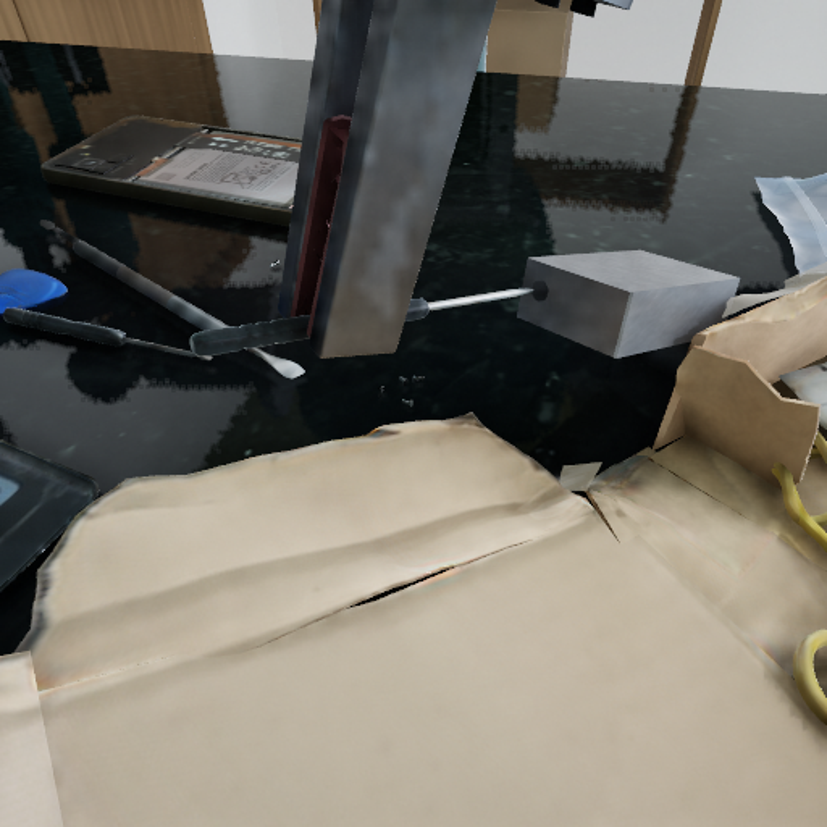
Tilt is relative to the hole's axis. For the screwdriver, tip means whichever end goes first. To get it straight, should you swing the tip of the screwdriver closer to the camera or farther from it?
farther

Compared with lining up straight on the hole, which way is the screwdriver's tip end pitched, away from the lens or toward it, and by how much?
Toward the lens, 7°

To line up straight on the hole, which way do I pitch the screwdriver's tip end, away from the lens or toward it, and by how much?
Away from the lens, 7°

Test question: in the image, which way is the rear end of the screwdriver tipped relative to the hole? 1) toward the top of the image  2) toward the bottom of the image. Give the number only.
2

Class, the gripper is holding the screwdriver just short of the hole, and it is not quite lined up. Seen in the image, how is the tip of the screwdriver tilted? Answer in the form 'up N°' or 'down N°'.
up 2°

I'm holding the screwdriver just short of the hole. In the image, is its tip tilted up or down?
Up
